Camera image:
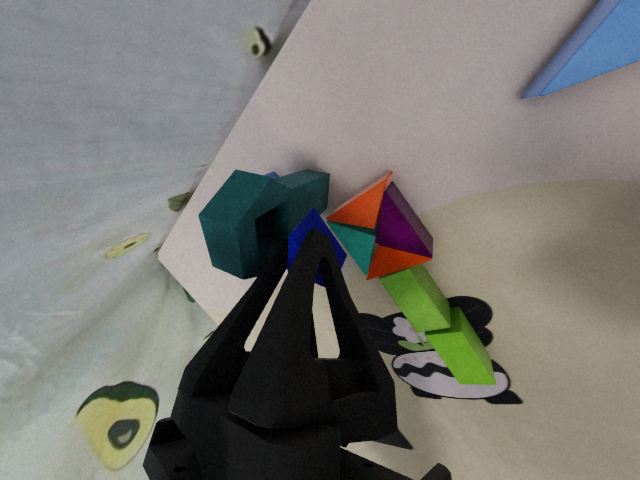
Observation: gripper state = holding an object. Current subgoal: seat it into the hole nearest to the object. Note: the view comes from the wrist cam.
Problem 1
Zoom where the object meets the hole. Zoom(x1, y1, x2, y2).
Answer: zoom(240, 180, 380, 320)
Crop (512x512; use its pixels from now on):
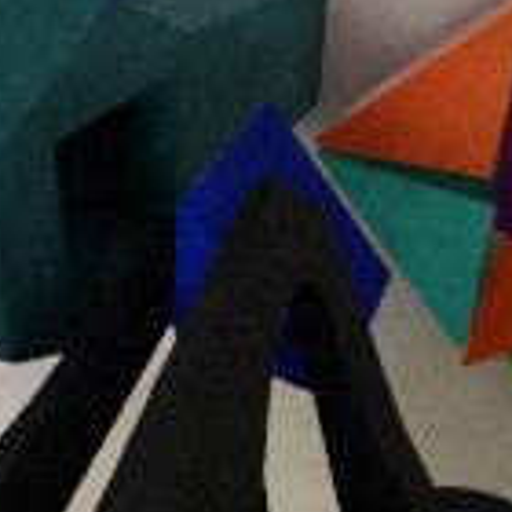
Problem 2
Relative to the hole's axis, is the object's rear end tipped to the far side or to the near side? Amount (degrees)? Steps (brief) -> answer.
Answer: If it were straight, the object would be seen about 65° from end-on
It's seen about 73° from end-on
Its rear end leans 73 - 65 = 8° to the far side, so its leading end points to the near side
Answer: Far side, 8°
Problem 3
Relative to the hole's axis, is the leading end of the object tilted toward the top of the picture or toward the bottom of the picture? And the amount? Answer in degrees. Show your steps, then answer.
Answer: Leading end at [218, 215]
20 mm back along its center line: [338, 263]
If it were straight, that would be at [338, 253]
The difference has a component of 8.7 px toward the bottom of the picture
At about 6.8 px/mm, that's 8.7 / 6.8 = 1.3 mm
Its rear end leans asin(1.3 / 20) = 4° that way, so its leading end points toward the top of the picture
Answer: Up, 4°
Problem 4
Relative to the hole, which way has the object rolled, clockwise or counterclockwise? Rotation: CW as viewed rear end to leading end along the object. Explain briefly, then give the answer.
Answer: Across its leading end, its midline runs from [172, 275] to [257, 165]
Matched to the hole, that would run from [173, 265] to [255, 175]
So it's rolled about 8° counterclockwise
Answer: Counterclockwise
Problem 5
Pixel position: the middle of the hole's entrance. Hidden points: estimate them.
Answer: [124, 187]
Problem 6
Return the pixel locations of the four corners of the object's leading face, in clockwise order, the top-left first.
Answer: [265, 97], [250, 224], [171, 335], [175, 203]
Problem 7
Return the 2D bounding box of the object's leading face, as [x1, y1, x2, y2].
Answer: [171, 97, 265, 335]
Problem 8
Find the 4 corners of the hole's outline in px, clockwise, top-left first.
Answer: [52, 143], [174, 72], [177, 220], [72, 310]
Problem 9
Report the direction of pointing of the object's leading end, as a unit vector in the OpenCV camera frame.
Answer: [-0.91, -0.35, 0.21]
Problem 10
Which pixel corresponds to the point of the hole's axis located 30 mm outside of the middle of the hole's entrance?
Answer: [296, 242]
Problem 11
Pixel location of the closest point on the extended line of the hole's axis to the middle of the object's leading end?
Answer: [212, 215]
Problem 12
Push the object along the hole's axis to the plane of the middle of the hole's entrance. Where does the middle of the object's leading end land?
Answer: [132, 188]
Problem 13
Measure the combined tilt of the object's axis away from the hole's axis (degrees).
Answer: 8°
